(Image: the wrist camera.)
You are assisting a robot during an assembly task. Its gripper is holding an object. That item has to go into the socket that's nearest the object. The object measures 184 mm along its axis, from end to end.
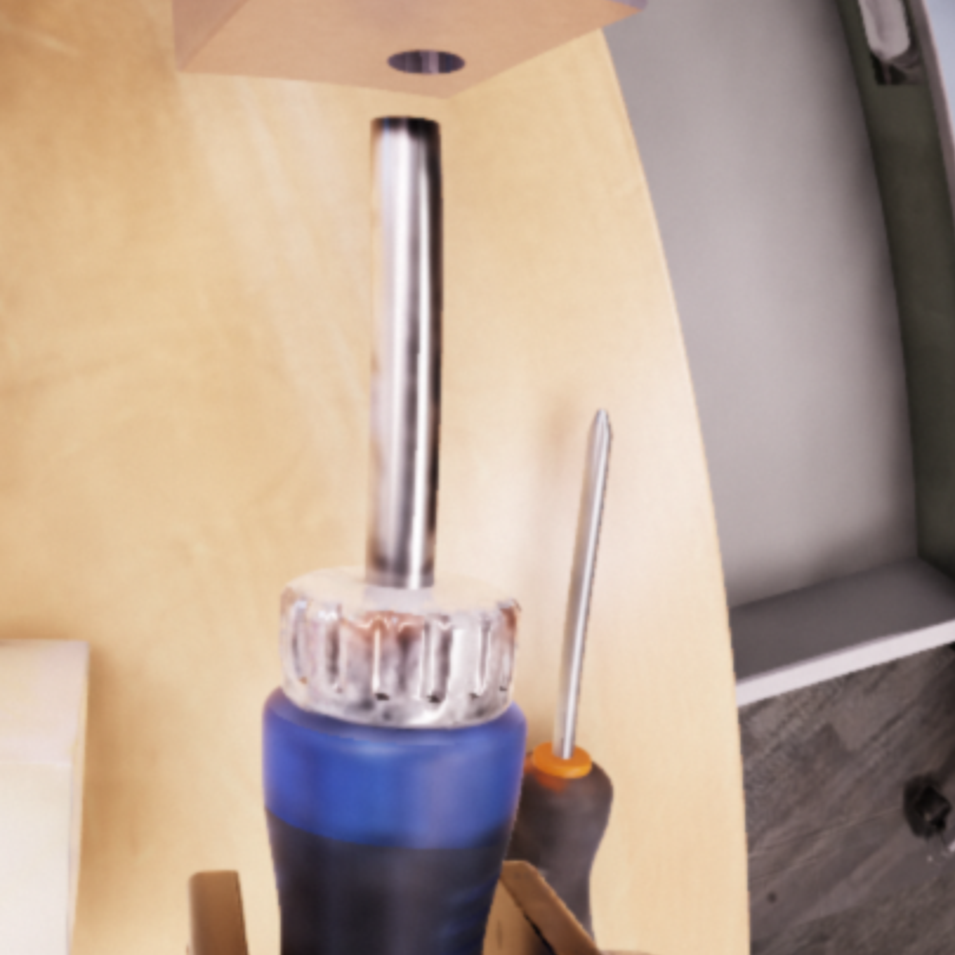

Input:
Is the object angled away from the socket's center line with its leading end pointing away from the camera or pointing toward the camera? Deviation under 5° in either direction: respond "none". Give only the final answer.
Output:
none
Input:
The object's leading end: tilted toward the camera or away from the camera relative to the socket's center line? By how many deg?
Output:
Toward, 3°
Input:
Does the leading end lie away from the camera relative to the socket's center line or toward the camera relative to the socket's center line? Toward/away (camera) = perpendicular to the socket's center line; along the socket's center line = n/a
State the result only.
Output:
Toward
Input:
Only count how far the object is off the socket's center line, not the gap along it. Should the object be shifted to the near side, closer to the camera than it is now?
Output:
No
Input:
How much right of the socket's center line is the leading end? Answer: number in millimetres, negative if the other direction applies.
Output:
-2.9
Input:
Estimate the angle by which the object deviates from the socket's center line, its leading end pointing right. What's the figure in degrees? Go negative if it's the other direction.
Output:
3
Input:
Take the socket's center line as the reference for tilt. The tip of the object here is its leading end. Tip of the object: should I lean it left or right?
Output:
Left.
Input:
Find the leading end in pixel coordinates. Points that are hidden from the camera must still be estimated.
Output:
(405, 123)
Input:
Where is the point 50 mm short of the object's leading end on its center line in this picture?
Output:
(400, 532)
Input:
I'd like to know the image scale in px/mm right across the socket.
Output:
8.7
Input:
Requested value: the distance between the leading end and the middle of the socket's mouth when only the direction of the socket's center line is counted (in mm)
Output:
8.8 mm
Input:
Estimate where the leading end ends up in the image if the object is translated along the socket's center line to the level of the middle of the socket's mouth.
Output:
(400, 56)
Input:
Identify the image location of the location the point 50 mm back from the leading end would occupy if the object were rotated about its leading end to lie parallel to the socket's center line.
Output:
(420, 535)
